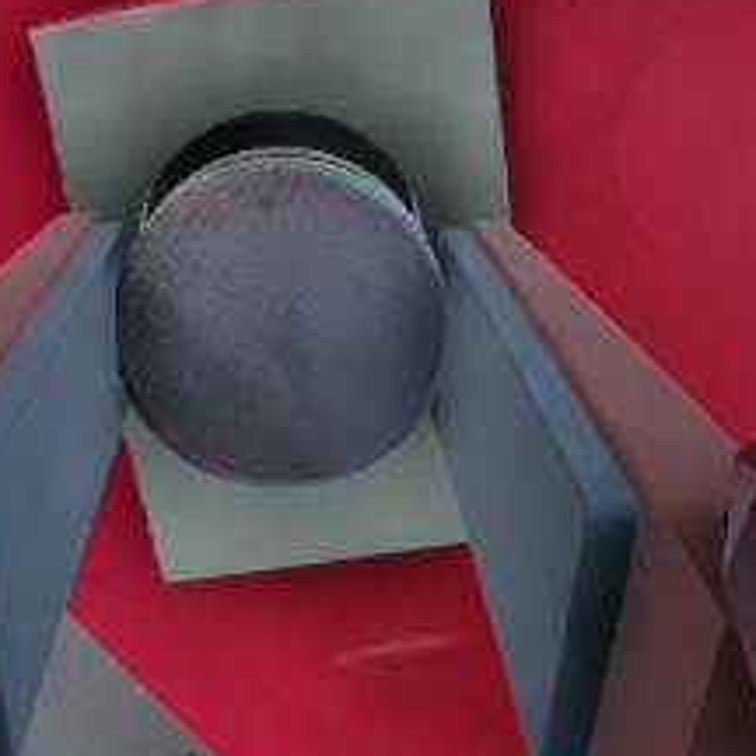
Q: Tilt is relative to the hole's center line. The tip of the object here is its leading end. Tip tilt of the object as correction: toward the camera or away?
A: As correction, the tip should be tilted 6° toward the camera.
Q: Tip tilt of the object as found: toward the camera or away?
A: As found, the tip is tilted 6° away from the camera.
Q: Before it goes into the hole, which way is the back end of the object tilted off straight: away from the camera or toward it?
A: The back end is tilted 6° toward the camera.
